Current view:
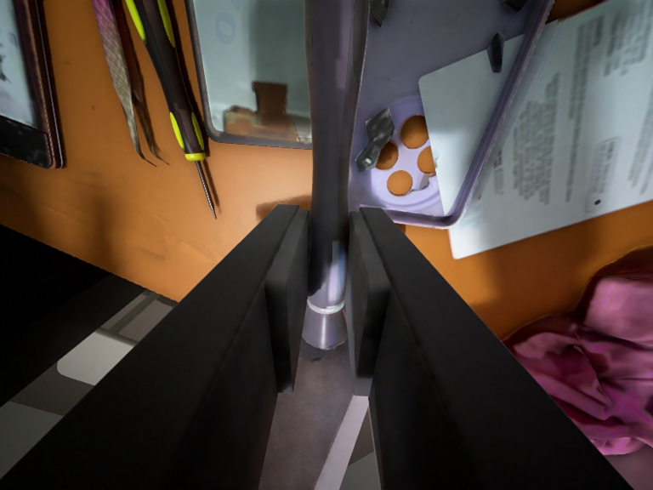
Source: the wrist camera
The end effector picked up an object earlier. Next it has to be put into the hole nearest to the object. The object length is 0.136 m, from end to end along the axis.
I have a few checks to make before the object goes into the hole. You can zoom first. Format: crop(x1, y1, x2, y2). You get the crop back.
crop(170, 40, 510, 380)
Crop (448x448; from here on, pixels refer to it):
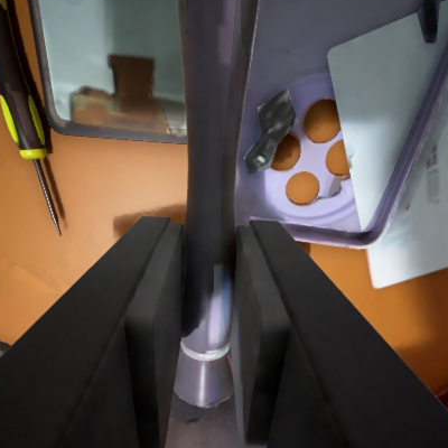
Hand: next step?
Swing the object's rear end 5° left, pivoting on its leading end. Move the object 5 mm left and 4 mm farther from the camera. Then slide it straight in.
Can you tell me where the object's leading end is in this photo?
(203, 383)
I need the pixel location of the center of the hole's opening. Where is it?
(189, 393)
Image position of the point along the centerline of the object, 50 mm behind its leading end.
(210, 209)
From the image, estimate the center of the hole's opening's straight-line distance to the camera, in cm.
9.4 cm
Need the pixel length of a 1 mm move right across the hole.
3.2
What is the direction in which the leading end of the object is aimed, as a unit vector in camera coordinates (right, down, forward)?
[-0.03, 0.90, 0.44]
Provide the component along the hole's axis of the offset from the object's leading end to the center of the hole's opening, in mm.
8 mm
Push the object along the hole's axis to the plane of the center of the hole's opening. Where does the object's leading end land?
(205, 403)
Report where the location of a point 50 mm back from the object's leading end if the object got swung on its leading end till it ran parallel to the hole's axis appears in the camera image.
(190, 209)
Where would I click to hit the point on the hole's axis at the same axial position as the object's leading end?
(186, 373)
